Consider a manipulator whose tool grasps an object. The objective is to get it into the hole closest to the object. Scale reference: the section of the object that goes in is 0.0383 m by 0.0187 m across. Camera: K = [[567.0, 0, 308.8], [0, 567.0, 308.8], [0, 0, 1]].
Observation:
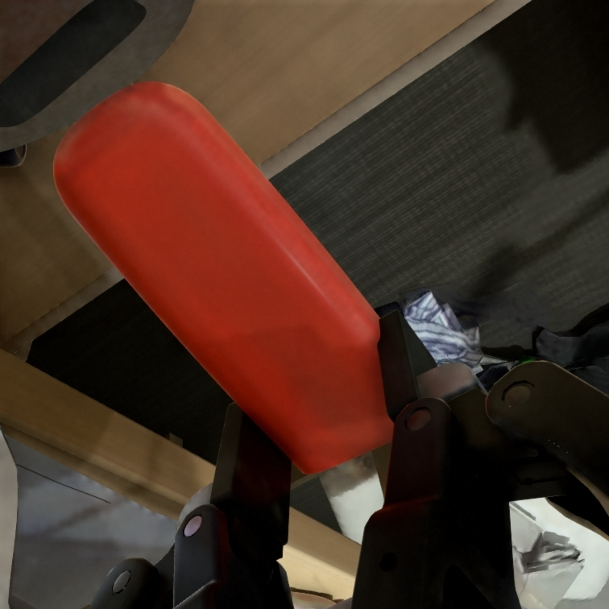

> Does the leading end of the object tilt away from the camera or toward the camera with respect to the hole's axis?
Toward
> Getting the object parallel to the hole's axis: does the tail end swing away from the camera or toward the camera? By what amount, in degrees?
16 degrees toward
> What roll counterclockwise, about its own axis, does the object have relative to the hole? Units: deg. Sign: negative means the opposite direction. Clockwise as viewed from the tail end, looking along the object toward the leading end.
+2
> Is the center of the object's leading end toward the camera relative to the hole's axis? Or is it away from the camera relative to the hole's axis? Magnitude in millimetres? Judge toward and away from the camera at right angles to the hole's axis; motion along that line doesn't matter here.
6 mm away
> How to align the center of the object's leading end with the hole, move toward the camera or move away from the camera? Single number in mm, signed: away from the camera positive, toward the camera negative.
-6
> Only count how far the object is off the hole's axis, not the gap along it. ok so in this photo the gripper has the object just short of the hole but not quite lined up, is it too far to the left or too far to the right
too far to the right
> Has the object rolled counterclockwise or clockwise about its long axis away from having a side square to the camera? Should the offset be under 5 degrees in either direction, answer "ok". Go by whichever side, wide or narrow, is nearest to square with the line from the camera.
Counterclockwise
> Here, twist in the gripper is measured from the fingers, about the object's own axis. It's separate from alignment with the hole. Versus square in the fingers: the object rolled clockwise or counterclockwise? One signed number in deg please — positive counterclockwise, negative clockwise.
+3
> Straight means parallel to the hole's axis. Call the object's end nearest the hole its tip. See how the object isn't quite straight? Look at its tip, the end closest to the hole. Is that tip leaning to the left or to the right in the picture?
Left
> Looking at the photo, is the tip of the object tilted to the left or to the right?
To the left.
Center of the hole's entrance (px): (58, 66)
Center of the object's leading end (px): (92, 108)
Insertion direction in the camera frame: [-0.55, -0.82, -0.15]
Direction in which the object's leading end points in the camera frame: [-0.57, -0.70, -0.43]
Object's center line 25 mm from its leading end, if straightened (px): (163, 213)
